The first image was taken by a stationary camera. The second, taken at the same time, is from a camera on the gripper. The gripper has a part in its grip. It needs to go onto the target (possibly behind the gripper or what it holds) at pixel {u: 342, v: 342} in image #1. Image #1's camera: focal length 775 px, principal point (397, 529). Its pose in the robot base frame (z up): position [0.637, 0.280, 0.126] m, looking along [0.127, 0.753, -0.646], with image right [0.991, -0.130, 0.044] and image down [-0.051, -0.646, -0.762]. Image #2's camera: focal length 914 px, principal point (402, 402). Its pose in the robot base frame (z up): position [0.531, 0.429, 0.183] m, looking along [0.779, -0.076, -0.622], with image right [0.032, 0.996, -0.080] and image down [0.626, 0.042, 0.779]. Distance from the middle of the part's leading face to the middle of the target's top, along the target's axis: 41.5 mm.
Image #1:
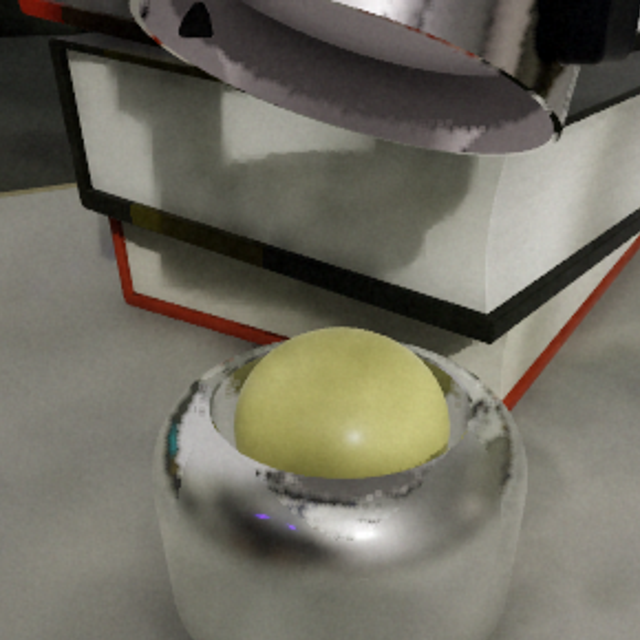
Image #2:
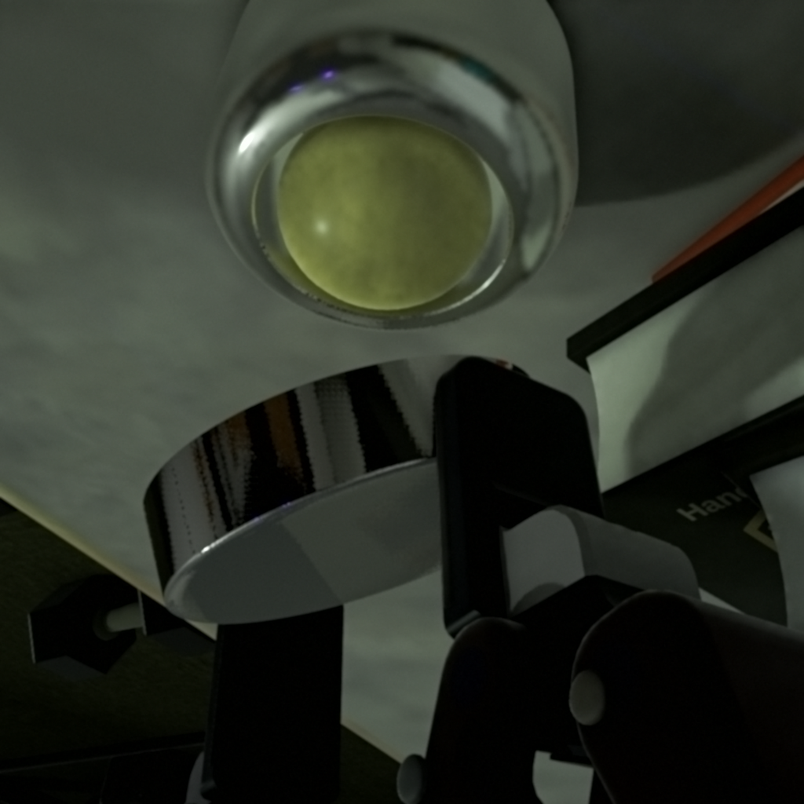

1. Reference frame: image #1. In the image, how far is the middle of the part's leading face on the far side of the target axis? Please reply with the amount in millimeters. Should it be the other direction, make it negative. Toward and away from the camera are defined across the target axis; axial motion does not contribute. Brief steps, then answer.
Image #1: leading end at (352, 85), target at (342, 342)
Image #2: leading end at (347, 461), target at (375, 272)
Let g be the gap along the axis, d the offset away from image #1's camera, and s the offset to the right in image #1
s ≈ 1.6 mm
In image #1 it looks 36.9 mm out along the axis: 0.89 g + 0.45 d = 36.9
In image #2 it looks -0.3 mm across the axis (right is positive): 1.0 d + 0.08 s = -0.3
Solving: g = 41.7 mm, d = -0.4 mm
Answer: -0.4
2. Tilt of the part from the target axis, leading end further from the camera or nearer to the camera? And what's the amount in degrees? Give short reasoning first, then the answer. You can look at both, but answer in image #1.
If it were straight, the part would be seen about 79° from end-on
It's seen about 103° from end-on
Its rear end leans 103 - 79 = 24° further from the camera, so its leading end points nearer to the camera
Answer: Nearer, 24 degrees
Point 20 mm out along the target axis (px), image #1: (342, 231)
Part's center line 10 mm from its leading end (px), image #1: (368, 10)
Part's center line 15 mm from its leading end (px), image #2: (376, 550)
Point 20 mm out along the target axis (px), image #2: (364, 353)
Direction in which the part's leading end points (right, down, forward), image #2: [-0.32, -0.87, 0.38]
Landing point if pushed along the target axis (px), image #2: (373, 278)
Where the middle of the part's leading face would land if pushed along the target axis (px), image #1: (351, 343)
